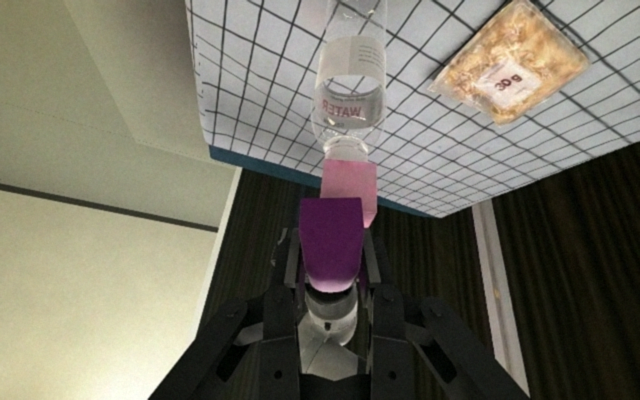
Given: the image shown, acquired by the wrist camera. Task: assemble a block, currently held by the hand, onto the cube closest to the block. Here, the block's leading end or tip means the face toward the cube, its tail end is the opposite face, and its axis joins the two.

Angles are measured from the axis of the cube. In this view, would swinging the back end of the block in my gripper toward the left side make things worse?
No
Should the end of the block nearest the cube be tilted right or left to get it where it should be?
right
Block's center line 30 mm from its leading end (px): (332, 272)
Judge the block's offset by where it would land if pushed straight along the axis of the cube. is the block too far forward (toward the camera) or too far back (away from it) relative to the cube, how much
too far forward, 7.8 mm
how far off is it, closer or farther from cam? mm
closer, 7.8 mm
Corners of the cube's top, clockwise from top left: (318, 208), (377, 213), (367, 231), (319, 226)
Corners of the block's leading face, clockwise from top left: (300, 197), (362, 196), (352, 239), (309, 239)
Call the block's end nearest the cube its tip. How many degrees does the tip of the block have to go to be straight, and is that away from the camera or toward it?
4°, toward the camera
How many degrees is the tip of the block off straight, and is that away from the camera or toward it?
4°, away from the camera
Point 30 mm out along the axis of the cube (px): (341, 268)
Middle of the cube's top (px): (345, 221)
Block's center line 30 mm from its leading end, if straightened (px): (326, 272)
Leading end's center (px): (331, 222)
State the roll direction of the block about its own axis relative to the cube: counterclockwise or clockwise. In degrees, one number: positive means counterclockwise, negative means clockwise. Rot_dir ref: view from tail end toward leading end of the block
1
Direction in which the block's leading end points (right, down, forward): [0.00, -0.88, 0.48]
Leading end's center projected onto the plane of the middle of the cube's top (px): (331, 215)
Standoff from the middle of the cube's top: 4.2 mm
